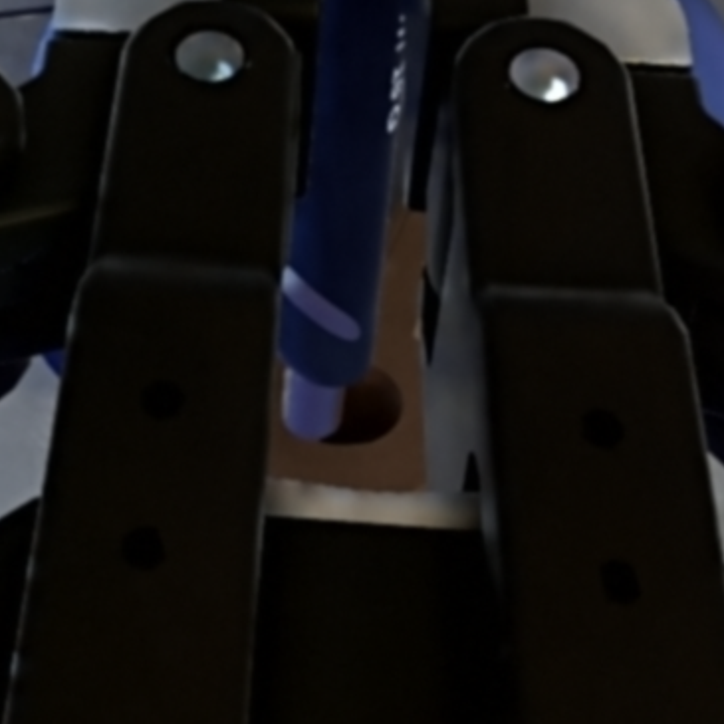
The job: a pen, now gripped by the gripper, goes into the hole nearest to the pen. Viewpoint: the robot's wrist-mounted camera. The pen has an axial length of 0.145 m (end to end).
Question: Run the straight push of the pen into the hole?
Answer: Not yet. Tilt the pen's tail end 3° to the right and 4° toward the viewer, pivoting on its leading end. Shift the pen 3 mm to the right and 10 mm away from the viewer. Then slide it straight in.
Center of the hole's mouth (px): (344, 403)
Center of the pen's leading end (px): (310, 423)
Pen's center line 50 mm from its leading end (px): (345, 50)
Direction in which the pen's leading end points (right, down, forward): [-0.04, 0.84, 0.54]
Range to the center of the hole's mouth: 24.7 cm
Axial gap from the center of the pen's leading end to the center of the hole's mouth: 8 mm
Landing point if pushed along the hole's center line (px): (303, 470)
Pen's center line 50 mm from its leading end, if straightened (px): (365, 82)
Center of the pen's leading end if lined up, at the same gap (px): (352, 355)
